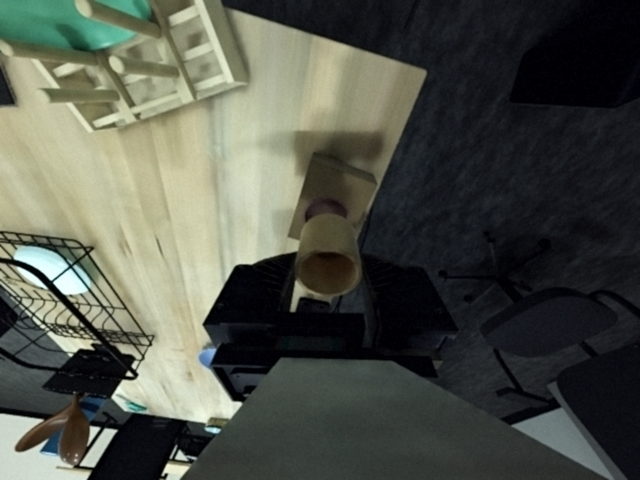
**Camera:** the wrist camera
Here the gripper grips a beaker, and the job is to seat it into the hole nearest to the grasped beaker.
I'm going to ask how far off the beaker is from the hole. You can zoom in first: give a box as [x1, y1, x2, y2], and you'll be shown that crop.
[240, 140, 400, 300]
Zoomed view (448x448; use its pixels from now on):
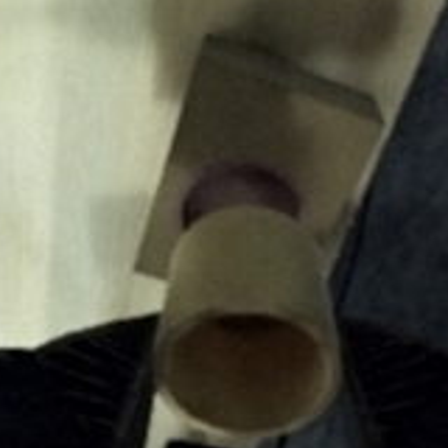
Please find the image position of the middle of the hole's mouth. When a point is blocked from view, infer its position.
(241, 221)
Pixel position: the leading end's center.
(246, 271)
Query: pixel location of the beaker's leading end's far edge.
(242, 329)
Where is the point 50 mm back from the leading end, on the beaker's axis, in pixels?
(246, 362)
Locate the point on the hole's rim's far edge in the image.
(238, 271)
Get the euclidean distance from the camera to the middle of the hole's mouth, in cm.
28.1 cm
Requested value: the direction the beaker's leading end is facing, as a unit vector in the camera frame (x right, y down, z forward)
[0.04, -0.58, 0.81]
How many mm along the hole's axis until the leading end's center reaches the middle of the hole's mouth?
Can't tell exactly from this far: probably 53 to 82 mm. A closer look would settle it.
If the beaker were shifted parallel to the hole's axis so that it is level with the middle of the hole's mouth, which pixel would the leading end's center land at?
(250, 197)
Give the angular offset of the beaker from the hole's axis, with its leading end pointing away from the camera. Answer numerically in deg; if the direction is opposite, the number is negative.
0
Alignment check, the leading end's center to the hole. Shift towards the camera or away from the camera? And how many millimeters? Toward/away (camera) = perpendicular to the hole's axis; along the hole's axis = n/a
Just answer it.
away, 12.8 mm
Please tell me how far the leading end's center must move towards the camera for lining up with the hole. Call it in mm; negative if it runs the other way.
-12.8
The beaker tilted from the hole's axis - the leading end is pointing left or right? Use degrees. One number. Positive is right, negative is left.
-2
